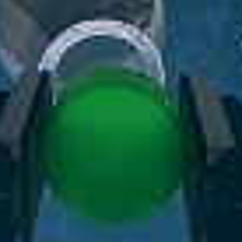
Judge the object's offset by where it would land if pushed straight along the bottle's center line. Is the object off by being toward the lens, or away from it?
Away from the lens, 2.7 mm.
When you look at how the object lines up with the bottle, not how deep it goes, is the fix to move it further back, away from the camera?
No
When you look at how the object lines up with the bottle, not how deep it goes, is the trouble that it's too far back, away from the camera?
Yes
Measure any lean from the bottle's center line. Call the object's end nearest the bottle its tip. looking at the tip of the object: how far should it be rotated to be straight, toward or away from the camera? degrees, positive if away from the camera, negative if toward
-13.6°
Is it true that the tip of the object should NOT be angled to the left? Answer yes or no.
no
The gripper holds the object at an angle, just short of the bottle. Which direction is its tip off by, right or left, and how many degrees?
Right, 5.7 degrees
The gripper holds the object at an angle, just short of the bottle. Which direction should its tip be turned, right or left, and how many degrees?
Left, 5.7 degrees
